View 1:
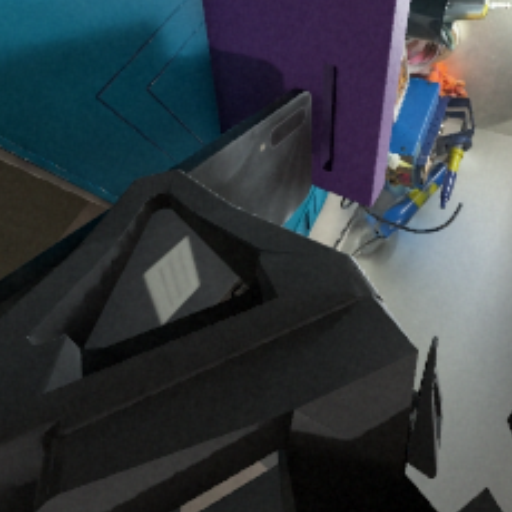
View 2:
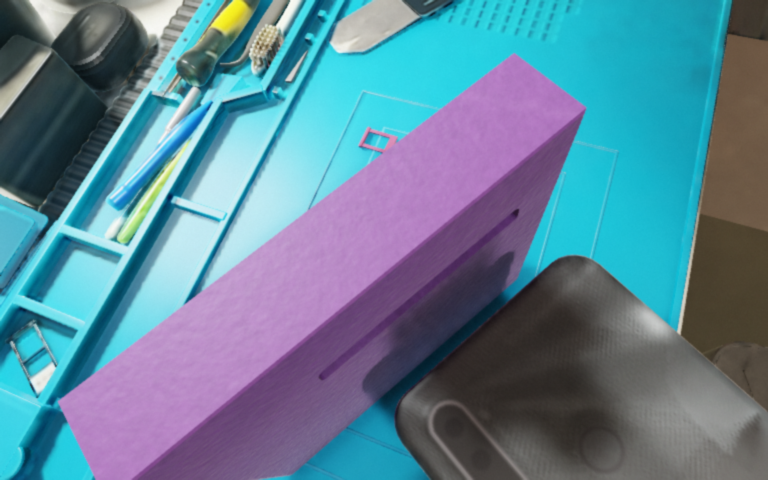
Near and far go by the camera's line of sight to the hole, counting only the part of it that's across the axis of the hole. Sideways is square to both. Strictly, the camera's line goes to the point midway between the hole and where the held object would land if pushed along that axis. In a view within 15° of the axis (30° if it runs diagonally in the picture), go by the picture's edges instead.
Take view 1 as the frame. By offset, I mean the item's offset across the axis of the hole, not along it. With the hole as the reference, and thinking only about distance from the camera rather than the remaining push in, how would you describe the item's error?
Further from the camera than the target
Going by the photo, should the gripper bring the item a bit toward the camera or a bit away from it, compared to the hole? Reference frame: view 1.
A bit toward the camera, 8.1 mm.
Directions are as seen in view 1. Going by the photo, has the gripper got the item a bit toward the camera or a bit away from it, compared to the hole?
A bit away from the camera, 8.1 mm.
